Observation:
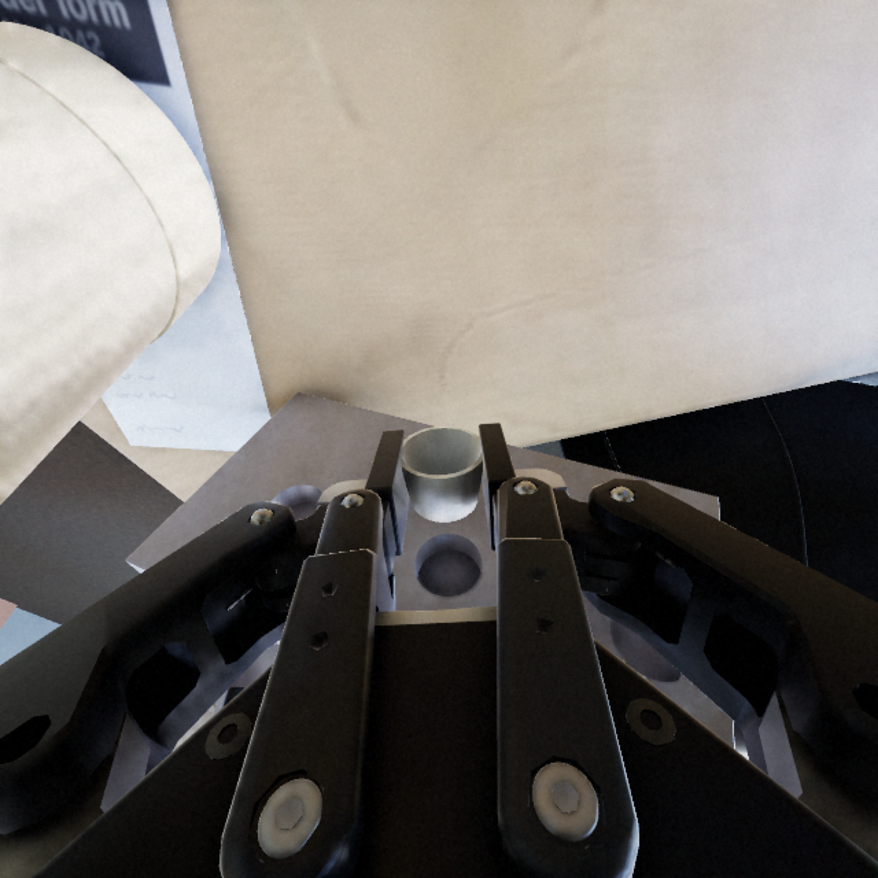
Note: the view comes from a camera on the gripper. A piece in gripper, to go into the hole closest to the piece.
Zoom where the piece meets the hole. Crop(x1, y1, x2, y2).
crop(330, 390, 580, 640)
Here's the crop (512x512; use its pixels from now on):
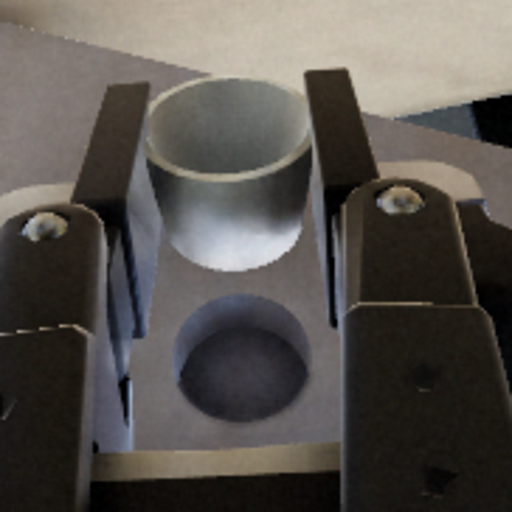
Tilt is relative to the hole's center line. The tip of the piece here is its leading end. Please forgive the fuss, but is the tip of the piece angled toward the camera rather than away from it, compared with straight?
Yes
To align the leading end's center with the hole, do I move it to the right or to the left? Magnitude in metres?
0.0006 m left
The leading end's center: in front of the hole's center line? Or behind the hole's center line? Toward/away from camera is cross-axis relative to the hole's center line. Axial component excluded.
behind
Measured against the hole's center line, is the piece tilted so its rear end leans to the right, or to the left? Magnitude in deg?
0°
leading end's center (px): (234, 224)
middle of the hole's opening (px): (241, 354)
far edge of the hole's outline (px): (236, 294)
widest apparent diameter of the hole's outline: 139 px
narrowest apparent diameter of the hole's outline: 128 px
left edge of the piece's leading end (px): (166, 229)
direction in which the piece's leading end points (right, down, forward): [0.06, 0.82, 0.56]
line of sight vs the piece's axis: 47°
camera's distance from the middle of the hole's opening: 15.9 cm
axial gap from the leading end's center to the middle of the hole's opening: 0.0320 m
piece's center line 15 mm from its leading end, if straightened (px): (230, 163)
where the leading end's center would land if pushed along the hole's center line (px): (242, 326)
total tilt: 11°
